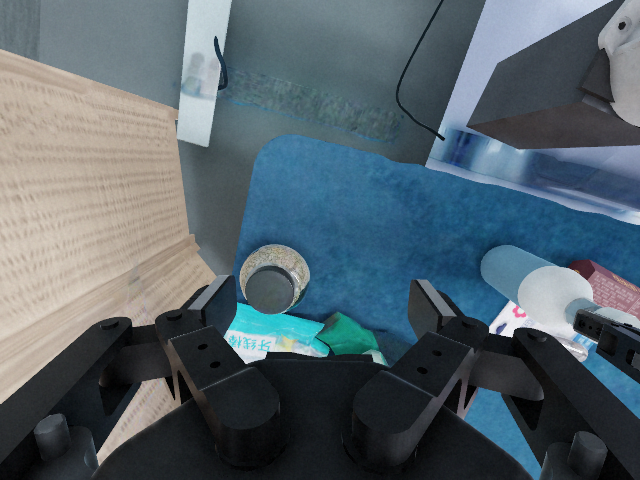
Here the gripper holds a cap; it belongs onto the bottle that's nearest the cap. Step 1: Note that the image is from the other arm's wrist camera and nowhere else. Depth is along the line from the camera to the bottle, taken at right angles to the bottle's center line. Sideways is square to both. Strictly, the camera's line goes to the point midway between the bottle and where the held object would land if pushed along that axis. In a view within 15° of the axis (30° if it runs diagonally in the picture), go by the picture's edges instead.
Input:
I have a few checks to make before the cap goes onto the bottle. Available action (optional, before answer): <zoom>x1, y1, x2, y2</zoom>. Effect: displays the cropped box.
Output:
<zoom>530, 280, 630, 380</zoom>
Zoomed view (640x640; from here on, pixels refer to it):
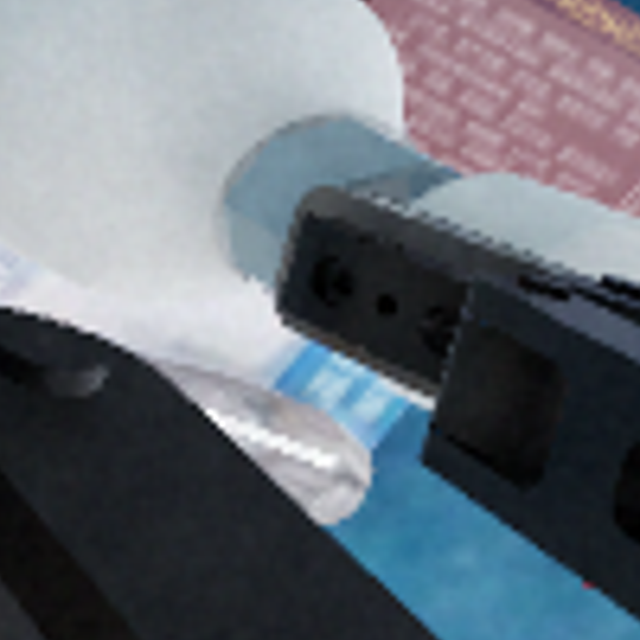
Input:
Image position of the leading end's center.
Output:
[473, 292]
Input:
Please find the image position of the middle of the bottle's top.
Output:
[396, 253]
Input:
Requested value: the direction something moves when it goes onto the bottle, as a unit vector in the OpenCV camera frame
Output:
[0.02, -0.27, 0.96]
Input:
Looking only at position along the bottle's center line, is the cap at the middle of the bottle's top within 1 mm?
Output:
No
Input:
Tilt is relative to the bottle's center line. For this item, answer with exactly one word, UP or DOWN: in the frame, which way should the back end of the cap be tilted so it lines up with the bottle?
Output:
DOWN
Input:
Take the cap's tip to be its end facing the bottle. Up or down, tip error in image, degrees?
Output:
Down 8°
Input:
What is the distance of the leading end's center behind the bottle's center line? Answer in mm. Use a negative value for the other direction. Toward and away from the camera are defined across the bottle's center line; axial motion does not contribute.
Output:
2
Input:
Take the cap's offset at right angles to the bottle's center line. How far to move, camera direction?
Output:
2 mm toward the camera.
